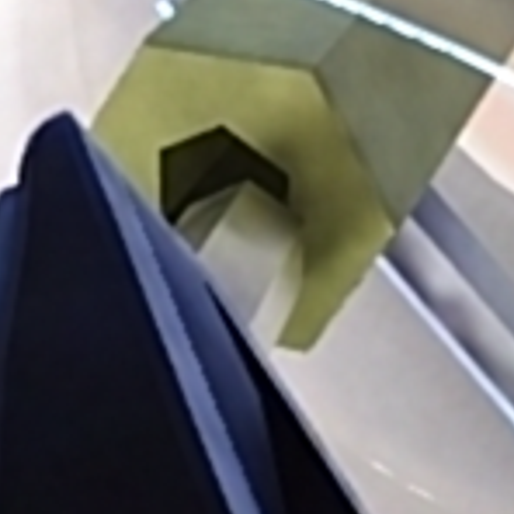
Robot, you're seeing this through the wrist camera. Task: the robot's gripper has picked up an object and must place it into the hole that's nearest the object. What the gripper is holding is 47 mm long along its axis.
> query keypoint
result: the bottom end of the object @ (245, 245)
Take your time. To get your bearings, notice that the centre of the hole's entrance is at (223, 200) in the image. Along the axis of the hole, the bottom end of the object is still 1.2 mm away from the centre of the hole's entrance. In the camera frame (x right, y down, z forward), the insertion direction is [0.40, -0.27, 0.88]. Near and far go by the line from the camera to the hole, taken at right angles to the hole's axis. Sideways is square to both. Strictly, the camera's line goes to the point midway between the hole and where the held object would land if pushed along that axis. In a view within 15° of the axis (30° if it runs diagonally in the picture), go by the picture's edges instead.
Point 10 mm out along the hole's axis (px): (130, 313)
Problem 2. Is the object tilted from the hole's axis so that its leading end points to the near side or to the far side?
Far side
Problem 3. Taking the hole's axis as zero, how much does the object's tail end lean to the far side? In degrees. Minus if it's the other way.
-15
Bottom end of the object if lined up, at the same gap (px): (213, 212)
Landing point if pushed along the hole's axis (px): (255, 232)
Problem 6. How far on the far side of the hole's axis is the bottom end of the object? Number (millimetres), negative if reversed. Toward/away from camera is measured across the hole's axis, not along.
0.2
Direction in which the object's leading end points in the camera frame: [0.23, -0.09, 0.97]
